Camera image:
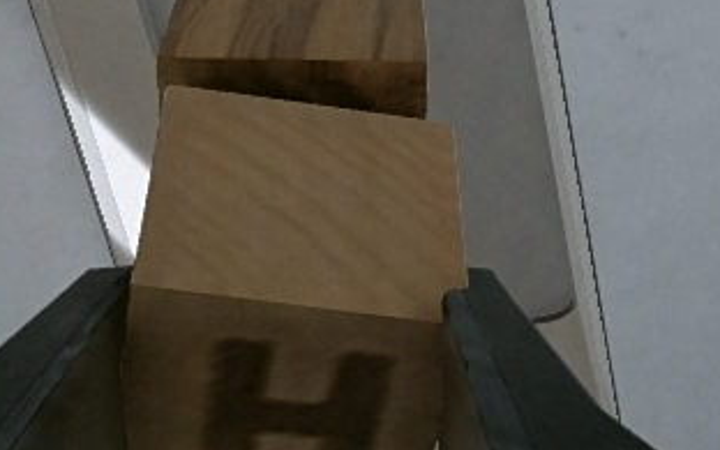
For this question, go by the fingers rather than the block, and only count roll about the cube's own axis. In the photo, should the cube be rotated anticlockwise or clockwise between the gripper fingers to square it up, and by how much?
It should be rotated 9.2° anticlockwise between the fingers.
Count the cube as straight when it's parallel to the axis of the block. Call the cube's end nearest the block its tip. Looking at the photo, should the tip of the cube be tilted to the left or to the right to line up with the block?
To the right.
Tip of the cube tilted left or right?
Left
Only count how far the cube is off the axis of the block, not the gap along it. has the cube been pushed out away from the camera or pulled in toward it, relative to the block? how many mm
pushed out away from the camera, 1 mm
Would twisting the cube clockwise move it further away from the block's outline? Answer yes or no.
Yes
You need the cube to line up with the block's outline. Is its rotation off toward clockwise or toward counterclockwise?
It's off toward clockwise.
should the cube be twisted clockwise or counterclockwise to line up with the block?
counterclockwise
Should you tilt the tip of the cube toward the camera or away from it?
away
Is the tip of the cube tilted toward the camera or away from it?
toward
